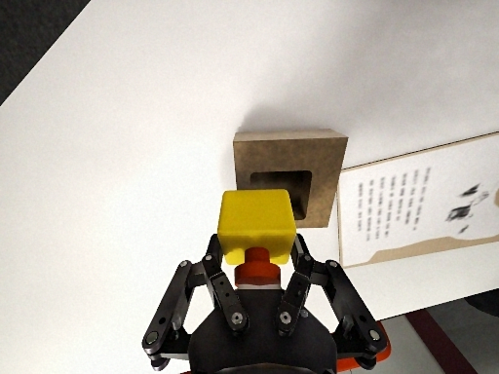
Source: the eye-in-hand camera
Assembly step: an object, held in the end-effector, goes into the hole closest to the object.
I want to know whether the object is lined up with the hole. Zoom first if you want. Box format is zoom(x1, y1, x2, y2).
zoom(180, 150, 370, 340)
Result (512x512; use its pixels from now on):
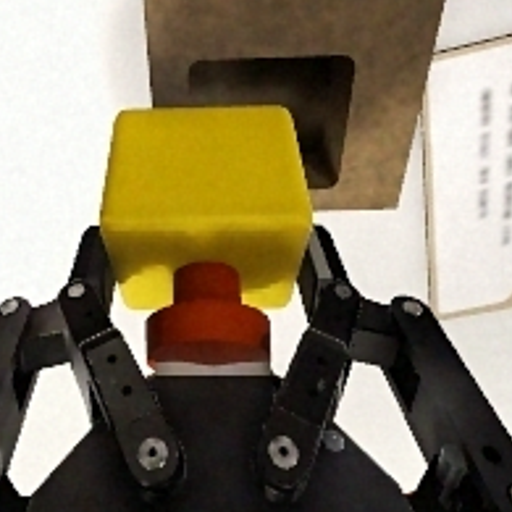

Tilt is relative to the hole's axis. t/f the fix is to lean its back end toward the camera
true

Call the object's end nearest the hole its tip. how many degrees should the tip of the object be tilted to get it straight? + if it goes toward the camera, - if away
-16°

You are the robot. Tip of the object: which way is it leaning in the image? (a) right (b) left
a

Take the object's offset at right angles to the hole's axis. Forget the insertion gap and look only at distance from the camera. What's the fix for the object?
Move it toward the camera.

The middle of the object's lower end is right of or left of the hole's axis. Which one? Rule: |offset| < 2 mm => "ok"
left

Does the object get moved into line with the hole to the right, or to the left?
right

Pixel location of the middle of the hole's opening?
[268, 129]

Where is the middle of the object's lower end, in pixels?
[202, 156]

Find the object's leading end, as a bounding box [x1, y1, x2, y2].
[119, 102, 285, 199]

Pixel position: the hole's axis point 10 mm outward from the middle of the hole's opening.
[271, 141]

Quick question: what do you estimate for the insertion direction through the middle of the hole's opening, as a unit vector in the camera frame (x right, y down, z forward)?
[0.00, -0.48, 0.88]

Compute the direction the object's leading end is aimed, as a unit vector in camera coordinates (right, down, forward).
[0.00, -0.70, 0.71]

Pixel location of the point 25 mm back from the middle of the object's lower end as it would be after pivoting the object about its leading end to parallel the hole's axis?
[205, 193]

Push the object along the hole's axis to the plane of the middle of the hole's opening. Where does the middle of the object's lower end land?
[202, 145]
